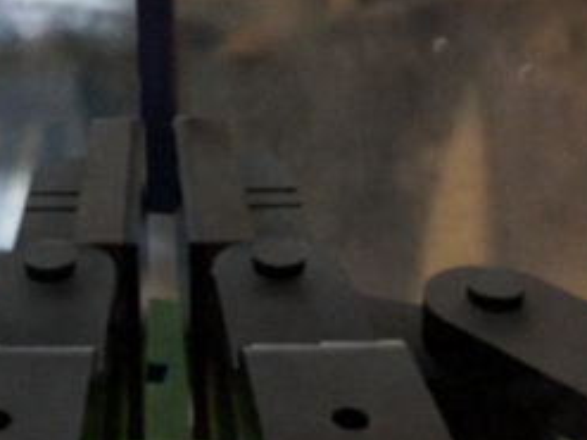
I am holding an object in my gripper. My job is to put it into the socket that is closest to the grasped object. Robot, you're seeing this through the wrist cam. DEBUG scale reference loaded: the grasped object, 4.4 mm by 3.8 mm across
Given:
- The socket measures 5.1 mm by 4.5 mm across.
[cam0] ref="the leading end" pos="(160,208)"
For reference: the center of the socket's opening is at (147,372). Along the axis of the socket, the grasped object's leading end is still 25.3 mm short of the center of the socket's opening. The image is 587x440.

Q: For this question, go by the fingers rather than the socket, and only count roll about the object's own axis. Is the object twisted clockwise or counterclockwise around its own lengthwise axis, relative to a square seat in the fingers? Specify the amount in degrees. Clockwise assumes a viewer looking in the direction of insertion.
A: Hard to tell from this view: probably between 23.0° clockwise and 6.0° counterclockwise. I'd look again from closer, or from another side.

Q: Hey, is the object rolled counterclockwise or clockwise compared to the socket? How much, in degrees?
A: Hard to tell from this view: probably between 4.0° clockwise and 25.0° counterclockwise. A closer look or another angle would help.

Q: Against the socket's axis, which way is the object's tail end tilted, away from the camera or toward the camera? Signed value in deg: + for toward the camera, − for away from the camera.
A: -0.6

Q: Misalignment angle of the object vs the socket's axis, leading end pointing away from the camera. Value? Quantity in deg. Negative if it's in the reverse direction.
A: -0.6

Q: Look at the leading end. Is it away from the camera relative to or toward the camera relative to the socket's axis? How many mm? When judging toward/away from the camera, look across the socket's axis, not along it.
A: toward, 2.6 mm

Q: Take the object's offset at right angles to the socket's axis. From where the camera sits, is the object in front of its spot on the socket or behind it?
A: in front

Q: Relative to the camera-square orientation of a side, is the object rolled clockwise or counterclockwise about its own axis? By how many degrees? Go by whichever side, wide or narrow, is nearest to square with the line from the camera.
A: Can't tell exactly from this view: probably between 21.0° clockwise and 8.0° counterclockwise. I'd look again from closer, or from another side.
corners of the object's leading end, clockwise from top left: (146,201), (180,203), (175,216), (141,214)
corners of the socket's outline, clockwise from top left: (132,360), (169,364), (163,384), (125,379)
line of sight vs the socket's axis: 56.2°
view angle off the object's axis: 63.9°
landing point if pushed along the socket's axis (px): (163,384)
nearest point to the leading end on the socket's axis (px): (144,199)
